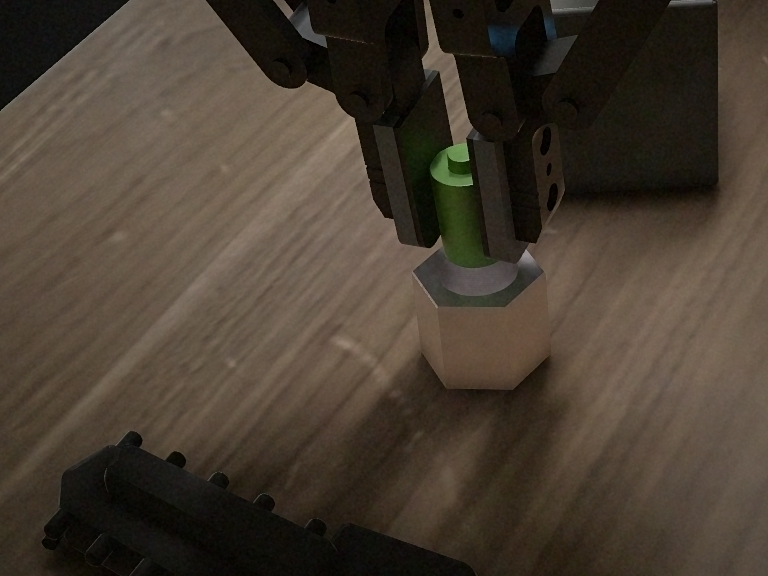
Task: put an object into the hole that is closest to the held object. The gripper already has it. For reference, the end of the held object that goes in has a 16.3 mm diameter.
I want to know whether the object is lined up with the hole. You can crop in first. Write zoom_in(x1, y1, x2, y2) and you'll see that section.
zoom_in(360, 100, 620, 360)
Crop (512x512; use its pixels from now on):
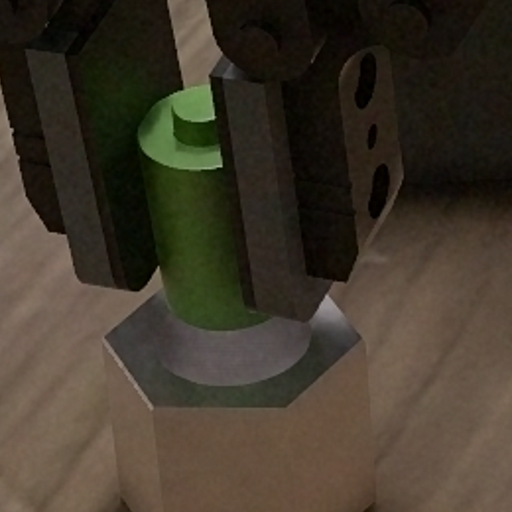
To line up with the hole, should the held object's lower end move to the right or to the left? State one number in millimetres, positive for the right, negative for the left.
-0.4
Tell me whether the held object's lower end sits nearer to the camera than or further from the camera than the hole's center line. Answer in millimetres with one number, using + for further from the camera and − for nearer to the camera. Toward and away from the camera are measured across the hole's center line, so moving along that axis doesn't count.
4.6
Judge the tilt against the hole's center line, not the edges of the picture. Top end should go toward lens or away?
away
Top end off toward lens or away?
toward
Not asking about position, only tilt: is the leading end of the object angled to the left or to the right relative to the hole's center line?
Right
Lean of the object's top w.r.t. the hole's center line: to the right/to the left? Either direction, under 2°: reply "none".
Left
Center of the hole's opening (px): (232, 337)
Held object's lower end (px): (231, 288)
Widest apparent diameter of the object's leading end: 135 px
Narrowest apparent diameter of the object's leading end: 85 px
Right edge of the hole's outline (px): (311, 329)
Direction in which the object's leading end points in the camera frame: [0.15, 0.75, 0.64]
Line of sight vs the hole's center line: 53°
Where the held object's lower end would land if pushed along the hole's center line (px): (233, 314)
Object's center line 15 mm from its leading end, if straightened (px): (221, 186)
